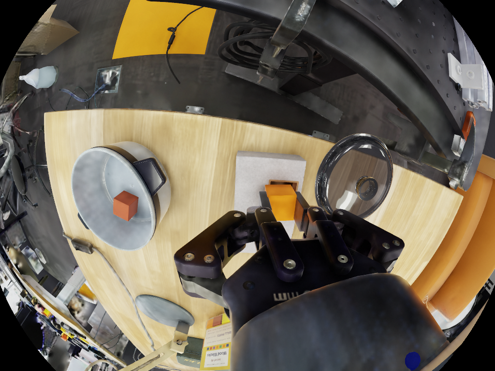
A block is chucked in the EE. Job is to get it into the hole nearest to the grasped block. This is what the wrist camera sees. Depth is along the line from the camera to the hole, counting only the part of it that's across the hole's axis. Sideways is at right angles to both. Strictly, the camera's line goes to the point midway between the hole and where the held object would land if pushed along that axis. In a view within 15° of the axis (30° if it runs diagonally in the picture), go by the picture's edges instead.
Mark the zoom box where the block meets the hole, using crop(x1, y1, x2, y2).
crop(230, 150, 330, 250)
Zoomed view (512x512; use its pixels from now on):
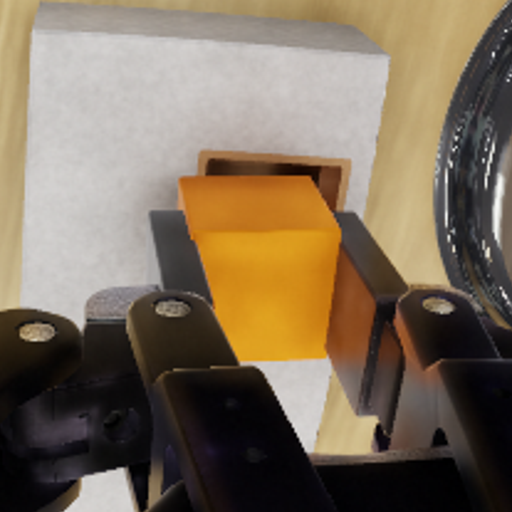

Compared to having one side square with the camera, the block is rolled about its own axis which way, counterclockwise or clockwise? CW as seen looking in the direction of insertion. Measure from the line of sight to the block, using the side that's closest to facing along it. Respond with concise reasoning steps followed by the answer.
Across its leading end, its midline runs from (176, 237) to (305, 235)
Square to the camera, that would run from (179, 258) to (302, 214)
So it's rolled about 21° clockwise
Answer: clockwise

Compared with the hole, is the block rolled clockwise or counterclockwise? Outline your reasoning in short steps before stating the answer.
Across its leading end, its midline runs from (176, 237) to (305, 235)
Matched to the hole, that would run from (176, 233) to (304, 239)
So it's rolled about 4° counterclockwise
Answer: counterclockwise

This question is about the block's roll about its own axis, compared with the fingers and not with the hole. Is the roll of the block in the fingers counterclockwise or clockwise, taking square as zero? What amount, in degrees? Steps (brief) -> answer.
Across its leading end, its midline runs from (176, 237) to (305, 235)
Square in the fingers, that would run from (176, 235) to (304, 237)
So it's rolled about 2° counterclockwise
Answer: counterclockwise, 2°

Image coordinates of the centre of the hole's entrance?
(266, 227)

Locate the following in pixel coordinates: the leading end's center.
(241, 236)

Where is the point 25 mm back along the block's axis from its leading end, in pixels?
(262, 297)

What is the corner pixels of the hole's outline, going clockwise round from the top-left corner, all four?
(207, 158), (343, 166), (321, 290), (191, 285)

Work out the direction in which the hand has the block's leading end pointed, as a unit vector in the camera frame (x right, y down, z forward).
[0.00, -0.37, 0.93]

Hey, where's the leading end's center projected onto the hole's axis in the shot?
(267, 229)

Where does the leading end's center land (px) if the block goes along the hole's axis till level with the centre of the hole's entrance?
(240, 234)
